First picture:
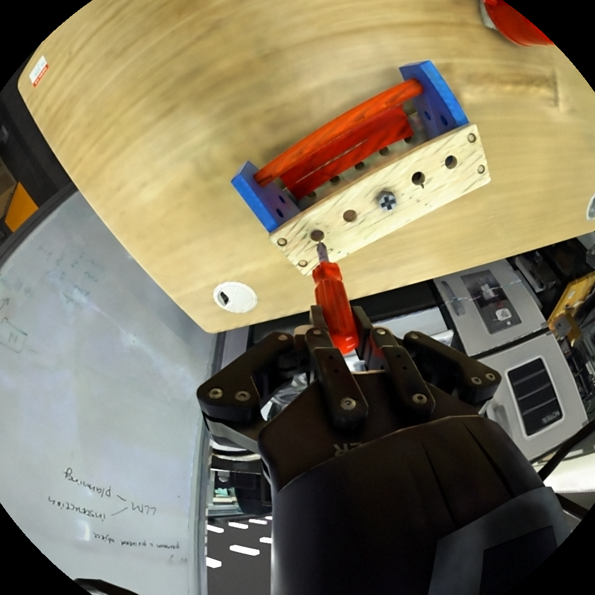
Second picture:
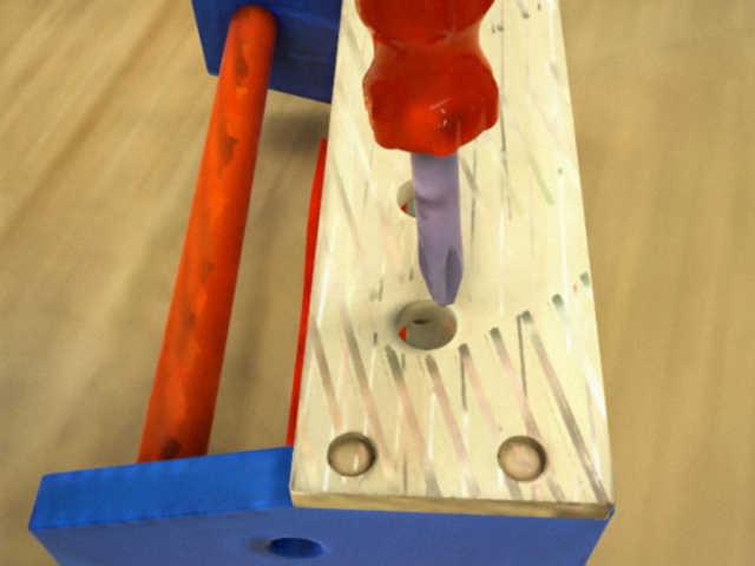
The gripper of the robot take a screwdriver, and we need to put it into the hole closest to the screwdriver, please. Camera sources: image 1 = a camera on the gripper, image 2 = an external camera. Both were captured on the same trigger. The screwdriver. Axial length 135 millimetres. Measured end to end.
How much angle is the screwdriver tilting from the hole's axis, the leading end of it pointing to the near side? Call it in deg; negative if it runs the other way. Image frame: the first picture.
-7

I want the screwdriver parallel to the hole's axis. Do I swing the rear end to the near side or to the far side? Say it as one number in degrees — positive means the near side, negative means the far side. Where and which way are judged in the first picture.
-7

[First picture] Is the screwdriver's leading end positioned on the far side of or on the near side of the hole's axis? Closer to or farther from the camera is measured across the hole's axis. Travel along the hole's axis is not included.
far side
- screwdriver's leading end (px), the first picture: (320, 243)
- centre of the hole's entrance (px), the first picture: (317, 236)
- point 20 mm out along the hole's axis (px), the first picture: (318, 246)
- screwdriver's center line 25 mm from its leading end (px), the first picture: (322, 255)
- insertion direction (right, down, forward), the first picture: [0.00, -0.73, 0.68]
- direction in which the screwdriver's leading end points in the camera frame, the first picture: [-0.02, -0.64, 0.77]
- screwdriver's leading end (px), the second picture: (444, 301)
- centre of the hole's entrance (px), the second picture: (426, 323)
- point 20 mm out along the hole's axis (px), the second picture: (429, 275)
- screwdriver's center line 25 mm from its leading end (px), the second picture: (438, 226)
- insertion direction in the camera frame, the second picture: [0.01, 0.58, 0.81]
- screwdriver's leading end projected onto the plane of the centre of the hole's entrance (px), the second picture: (442, 323)
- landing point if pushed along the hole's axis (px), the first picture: (319, 238)
